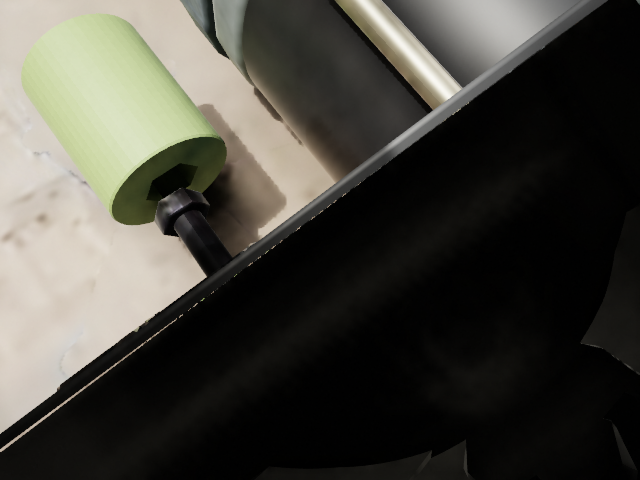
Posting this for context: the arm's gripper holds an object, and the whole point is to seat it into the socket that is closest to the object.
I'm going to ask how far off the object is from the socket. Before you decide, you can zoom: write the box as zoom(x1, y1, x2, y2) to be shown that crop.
zoom(130, 140, 270, 280)
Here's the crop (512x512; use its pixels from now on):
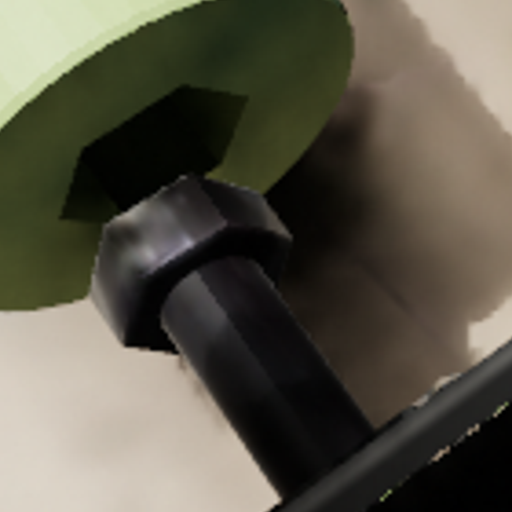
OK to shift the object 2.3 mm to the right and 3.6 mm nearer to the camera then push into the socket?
Not yet. Tilt the object's back end 10.3° further from the camera, pivoting on its leading end. Then make that move, and push it straight in.
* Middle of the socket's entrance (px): [155, 157]
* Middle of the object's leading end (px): [171, 238]
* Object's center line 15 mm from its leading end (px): [283, 400]
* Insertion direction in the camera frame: [-0.61, -0.77, 0.21]
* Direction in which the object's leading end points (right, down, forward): [-0.58, -0.72, 0.38]
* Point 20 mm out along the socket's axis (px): [327, 389]
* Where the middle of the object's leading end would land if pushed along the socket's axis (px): [140, 196]
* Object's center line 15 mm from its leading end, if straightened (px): [298, 410]
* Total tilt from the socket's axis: 10.4°
